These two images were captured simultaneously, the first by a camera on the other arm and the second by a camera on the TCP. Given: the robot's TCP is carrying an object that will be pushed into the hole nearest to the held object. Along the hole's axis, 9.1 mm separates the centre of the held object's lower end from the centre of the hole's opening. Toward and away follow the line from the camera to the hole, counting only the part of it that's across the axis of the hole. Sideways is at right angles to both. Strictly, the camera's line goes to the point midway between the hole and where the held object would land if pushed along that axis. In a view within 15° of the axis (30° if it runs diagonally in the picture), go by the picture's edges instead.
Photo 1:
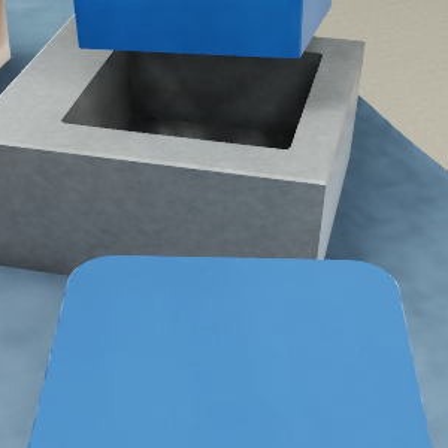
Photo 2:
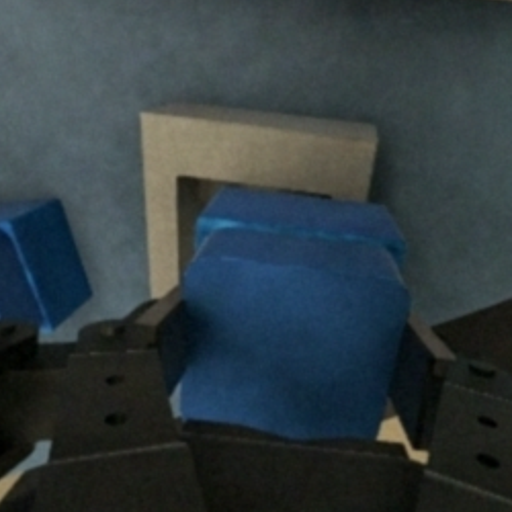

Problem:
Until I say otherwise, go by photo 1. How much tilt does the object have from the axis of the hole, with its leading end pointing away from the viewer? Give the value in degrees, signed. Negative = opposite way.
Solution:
-7
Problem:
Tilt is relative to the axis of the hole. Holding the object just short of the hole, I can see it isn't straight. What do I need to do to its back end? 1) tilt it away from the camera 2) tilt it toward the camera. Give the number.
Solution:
2
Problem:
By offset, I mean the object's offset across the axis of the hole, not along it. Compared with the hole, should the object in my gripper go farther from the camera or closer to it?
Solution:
It should go closer to the camera.
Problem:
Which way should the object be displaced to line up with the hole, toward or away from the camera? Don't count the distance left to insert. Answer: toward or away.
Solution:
toward
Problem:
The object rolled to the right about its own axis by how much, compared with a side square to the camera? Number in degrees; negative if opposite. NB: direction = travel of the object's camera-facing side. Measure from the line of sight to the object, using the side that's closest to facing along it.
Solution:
-14
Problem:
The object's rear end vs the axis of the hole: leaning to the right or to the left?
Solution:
Left
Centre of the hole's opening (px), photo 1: (199, 85)
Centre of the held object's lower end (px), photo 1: (212, 25)
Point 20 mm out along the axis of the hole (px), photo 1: (199, 12)
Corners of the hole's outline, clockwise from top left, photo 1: (126, 33), (323, 53), (289, 150), (57, 122)
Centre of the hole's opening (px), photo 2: (248, 256)
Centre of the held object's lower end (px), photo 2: (293, 271)
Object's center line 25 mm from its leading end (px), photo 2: (291, 301)
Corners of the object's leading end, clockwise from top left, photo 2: (219, 185), (386, 205), (357, 346), (212, 329)
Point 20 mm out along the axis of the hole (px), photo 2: (235, 278)
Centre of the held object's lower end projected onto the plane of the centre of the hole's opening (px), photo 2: (296, 261)
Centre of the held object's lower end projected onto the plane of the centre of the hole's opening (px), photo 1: (212, 56)
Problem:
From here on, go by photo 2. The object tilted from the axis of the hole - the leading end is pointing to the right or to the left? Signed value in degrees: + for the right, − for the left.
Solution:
-6
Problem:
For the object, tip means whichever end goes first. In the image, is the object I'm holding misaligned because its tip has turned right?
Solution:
No
